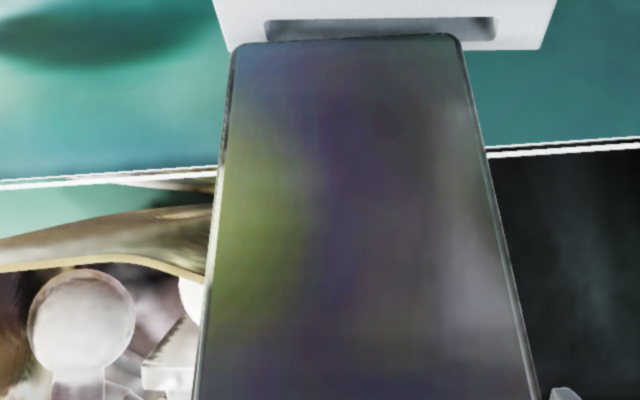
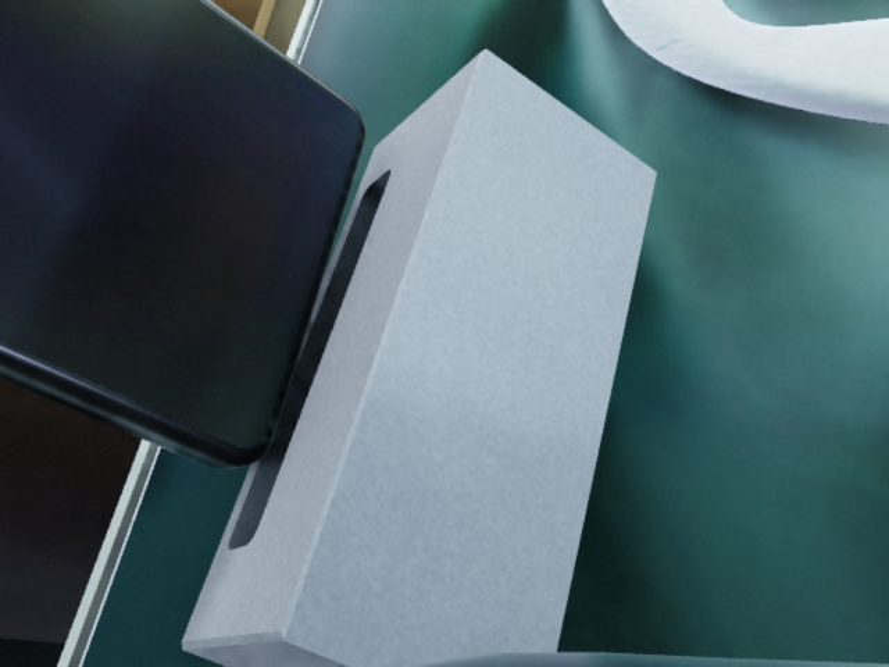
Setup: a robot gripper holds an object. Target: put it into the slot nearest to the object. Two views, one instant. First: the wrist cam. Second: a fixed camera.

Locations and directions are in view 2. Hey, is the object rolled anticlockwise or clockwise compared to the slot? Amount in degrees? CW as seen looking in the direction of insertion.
Clockwise, 1°
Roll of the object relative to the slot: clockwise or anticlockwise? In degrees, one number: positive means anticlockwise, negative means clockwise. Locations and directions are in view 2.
-1
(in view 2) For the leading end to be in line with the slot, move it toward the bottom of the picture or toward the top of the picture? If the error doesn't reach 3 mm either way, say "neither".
Down
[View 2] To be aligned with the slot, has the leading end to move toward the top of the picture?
No
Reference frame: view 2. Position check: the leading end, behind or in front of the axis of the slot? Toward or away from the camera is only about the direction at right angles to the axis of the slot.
Behind
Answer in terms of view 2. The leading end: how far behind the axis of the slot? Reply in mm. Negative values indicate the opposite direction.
+8.0
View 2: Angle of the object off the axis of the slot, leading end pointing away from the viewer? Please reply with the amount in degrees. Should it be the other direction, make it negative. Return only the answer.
+10
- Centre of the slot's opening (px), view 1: (379, 30)
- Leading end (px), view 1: (344, 46)
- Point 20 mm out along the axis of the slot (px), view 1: (378, 82)
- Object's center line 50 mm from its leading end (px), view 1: (351, 170)
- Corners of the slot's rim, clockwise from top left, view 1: (262, 19), (500, 16), (494, 41), (267, 43)
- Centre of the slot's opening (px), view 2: (316, 343)
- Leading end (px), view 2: (311, 287)
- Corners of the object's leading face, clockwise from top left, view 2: (344, 142), (374, 125), (269, 464), (239, 470)
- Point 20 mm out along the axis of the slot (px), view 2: (208, 285)
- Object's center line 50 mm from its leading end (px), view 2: (38, 128)
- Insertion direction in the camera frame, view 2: [0.80, 0.46, 0.38]
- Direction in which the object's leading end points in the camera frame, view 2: [0.72, 0.44, 0.54]
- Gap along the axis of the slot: 3.4 mm
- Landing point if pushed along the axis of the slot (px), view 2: (327, 296)
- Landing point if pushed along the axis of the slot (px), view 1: (344, 38)
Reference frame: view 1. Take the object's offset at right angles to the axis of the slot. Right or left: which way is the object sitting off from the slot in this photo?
left
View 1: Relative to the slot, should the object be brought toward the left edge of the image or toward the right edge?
It should be brought toward the right edge.
